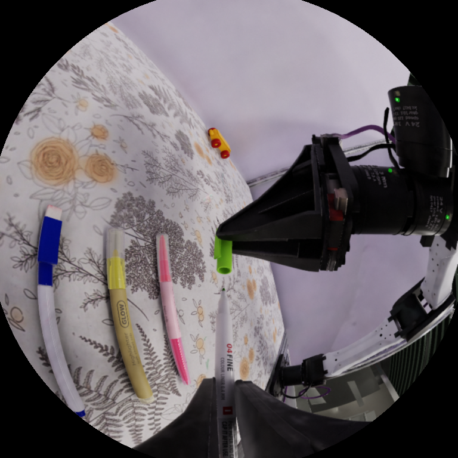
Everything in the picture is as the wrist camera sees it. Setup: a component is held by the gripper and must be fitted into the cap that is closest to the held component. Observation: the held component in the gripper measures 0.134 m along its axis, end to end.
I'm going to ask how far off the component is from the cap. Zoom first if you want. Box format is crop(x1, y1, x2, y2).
crop(170, 250, 270, 350)
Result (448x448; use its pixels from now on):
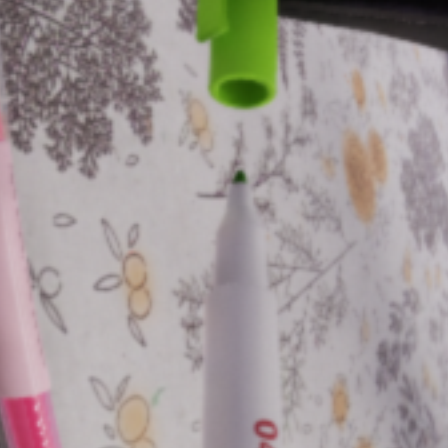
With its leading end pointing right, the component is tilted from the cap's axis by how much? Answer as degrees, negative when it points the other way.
-2
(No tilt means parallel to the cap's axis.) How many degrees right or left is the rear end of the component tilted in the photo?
2° right.
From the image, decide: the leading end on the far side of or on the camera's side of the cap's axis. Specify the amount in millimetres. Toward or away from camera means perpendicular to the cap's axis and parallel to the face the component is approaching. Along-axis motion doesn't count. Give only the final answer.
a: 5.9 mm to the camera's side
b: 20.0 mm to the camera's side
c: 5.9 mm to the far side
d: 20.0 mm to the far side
c
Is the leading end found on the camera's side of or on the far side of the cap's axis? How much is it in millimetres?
5.9 mm to the far side
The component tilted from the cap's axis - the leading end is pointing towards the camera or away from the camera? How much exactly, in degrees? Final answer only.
12° away
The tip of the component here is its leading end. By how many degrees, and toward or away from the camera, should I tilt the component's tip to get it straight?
12 degrees, toward the camera.
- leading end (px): [239, 170]
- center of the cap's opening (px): [242, 92]
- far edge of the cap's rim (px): [241, 105]
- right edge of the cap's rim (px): [268, 93]
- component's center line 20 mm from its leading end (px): [240, 278]
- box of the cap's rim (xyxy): [216, 78, 268, 104]
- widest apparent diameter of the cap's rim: 52 px
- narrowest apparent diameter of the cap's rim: 26 px
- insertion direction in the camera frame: [0.01, -0.71, 0.71]
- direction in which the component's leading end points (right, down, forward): [-0.02, -0.54, 0.84]
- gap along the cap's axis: 11.4 mm
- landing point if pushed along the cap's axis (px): [242, 109]
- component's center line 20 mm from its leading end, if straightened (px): [236, 288]
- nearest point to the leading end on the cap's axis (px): [240, 154]
